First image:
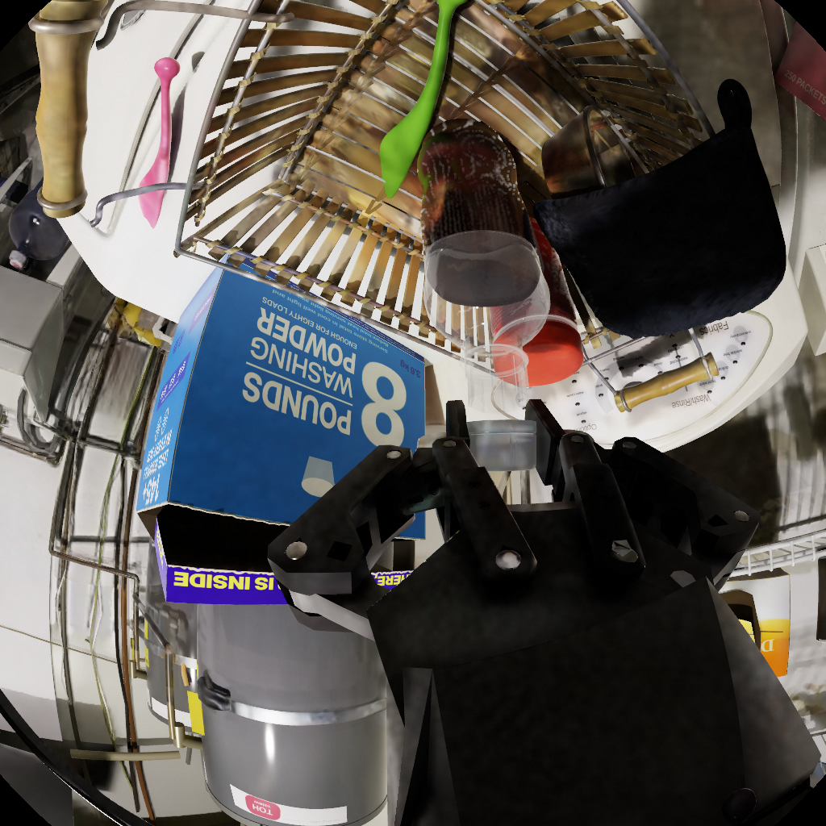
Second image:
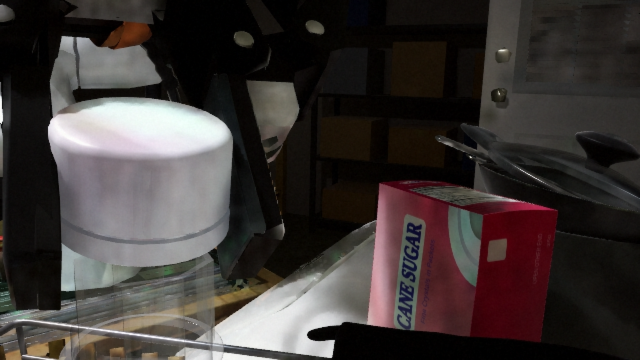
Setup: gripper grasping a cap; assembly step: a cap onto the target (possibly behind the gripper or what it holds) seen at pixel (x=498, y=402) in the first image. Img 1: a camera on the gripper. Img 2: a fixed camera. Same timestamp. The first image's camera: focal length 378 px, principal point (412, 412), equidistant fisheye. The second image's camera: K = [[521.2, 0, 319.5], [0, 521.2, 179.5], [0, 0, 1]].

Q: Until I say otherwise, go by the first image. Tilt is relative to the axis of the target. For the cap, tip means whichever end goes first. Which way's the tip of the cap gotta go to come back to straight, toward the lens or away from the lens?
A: Away

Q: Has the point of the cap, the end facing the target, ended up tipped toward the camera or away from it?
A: Toward the camera

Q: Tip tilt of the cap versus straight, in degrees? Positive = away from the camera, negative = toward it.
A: -16°

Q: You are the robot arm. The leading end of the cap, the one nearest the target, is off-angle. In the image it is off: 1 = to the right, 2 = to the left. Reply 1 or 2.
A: 1

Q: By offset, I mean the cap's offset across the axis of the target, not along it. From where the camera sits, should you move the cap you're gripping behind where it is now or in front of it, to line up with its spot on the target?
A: In front
